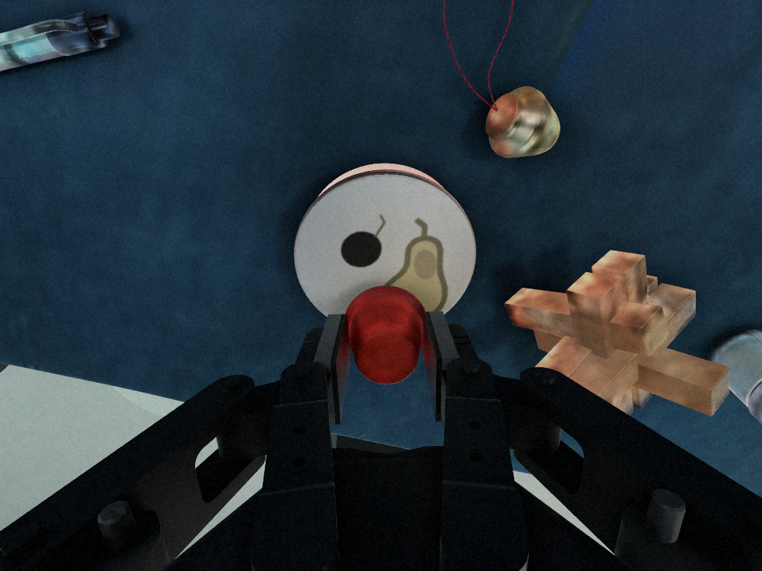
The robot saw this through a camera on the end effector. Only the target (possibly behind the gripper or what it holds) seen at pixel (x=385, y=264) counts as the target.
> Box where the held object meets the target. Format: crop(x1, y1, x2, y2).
crop(240, 30, 700, 490)
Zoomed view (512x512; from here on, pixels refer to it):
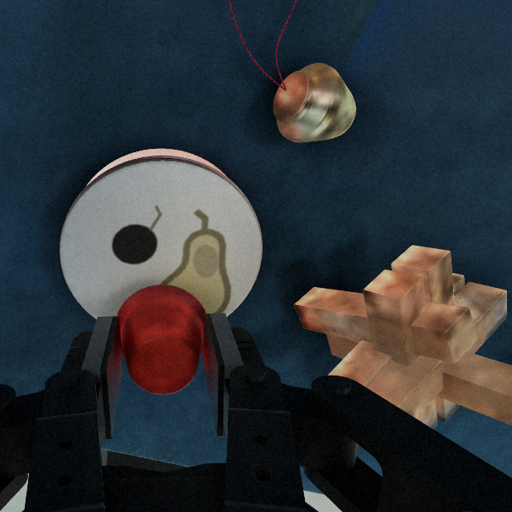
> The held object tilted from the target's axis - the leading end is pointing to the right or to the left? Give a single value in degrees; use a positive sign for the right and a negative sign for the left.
+1
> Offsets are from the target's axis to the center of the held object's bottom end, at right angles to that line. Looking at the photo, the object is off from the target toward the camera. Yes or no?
No
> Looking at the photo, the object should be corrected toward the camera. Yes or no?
Yes
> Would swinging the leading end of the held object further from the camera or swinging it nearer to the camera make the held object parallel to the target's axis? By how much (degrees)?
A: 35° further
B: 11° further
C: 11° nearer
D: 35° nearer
C
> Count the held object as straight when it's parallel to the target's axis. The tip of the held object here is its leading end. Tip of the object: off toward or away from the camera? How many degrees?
Away, 11°
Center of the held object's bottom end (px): x=161, y=328
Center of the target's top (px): x=161, y=260
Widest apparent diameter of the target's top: 203 px
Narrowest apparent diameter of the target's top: 179 px
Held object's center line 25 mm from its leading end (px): x=162, y=363
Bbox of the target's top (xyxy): [60, 160, 262, 340]
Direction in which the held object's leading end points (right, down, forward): [0.00, -0.34, 0.94]
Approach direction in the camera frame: [-0.02, -0.51, 0.86]
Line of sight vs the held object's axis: 25°
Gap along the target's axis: 11 mm
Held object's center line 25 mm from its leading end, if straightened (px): x=164, y=376
